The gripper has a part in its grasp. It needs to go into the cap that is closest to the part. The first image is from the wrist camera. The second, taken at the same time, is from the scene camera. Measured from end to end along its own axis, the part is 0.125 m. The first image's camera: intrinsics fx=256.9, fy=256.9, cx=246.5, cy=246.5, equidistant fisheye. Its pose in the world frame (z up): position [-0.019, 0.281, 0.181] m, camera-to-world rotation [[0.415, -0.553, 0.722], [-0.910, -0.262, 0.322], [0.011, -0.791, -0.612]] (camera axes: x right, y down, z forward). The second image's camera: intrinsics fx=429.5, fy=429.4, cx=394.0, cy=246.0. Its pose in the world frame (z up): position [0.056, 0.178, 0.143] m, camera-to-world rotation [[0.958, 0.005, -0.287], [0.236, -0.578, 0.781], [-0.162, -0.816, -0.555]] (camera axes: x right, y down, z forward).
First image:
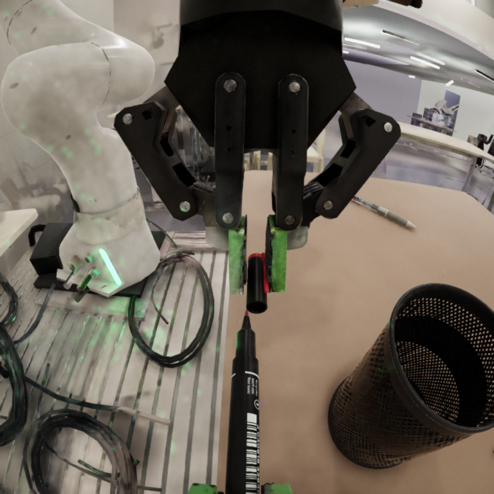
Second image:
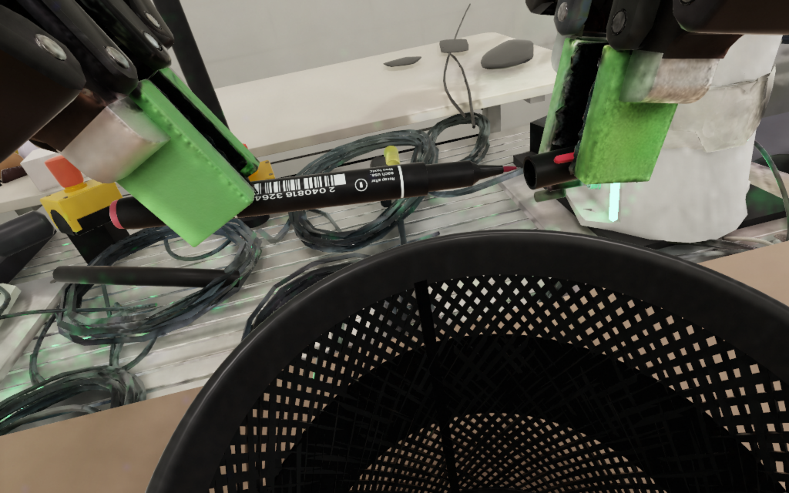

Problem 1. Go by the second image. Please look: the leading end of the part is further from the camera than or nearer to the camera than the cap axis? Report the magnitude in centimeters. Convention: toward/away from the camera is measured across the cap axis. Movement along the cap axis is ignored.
0.43 cm further
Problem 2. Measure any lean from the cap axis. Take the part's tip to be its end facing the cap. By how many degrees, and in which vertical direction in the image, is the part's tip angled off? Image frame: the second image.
6° down
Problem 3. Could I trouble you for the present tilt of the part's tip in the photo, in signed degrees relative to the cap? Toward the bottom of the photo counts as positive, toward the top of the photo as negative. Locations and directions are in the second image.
+6°
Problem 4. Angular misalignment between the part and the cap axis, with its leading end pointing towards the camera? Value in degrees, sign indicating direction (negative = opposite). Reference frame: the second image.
-4
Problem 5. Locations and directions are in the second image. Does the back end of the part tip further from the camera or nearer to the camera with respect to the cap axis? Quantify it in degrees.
4° nearer
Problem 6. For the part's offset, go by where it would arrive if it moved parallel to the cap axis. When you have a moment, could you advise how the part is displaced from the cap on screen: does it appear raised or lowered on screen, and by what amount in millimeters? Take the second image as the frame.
Raised, 2.7 mm
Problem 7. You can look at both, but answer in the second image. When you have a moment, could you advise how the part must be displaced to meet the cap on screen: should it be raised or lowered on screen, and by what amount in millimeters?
Lowered, 2.7 mm
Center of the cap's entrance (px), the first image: (256, 307)
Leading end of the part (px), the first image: (246, 310)
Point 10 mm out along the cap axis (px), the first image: (256, 323)
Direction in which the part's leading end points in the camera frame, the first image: [0.01, -0.52, 0.86]
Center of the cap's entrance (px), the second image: (529, 173)
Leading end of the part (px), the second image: (516, 167)
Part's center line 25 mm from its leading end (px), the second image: (442, 176)
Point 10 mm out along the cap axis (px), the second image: (499, 180)
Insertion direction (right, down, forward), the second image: [0.97, -0.23, 0.04]
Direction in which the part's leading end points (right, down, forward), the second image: [0.98, -0.13, 0.11]
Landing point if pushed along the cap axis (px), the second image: (523, 166)
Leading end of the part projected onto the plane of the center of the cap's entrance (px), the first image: (246, 306)
